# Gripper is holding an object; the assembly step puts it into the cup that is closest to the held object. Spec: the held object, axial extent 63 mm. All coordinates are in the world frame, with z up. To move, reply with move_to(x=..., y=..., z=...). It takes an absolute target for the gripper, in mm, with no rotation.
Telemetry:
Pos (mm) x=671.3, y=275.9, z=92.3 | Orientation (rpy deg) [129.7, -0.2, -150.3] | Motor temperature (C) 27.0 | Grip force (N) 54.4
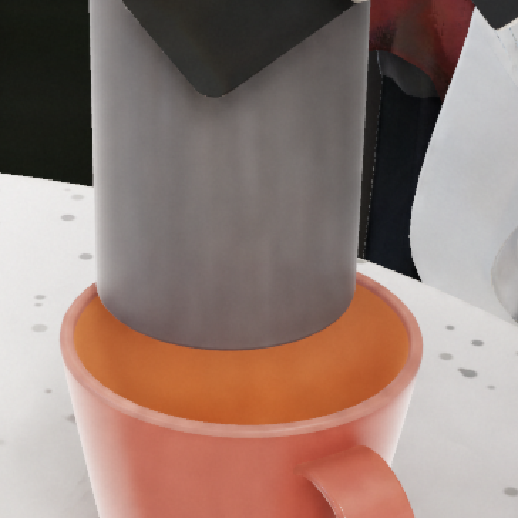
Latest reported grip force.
54.4 N

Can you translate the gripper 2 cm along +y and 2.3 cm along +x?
move_to(x=694.3, y=295.9, z=92.3)

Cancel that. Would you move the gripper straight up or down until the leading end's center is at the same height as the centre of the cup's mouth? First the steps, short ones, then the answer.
Now at x=671.3, y=275.9, z=92.3
Move by x=0.0, y=0.0, z=-0.5
x: 671.3 + 0.0 = 671.3
y: 275.9 + 0.0 = 275.9
z: 92.3 - 0.5 = 91.8
=> move_to(x=671.3, y=275.9, z=91.8)
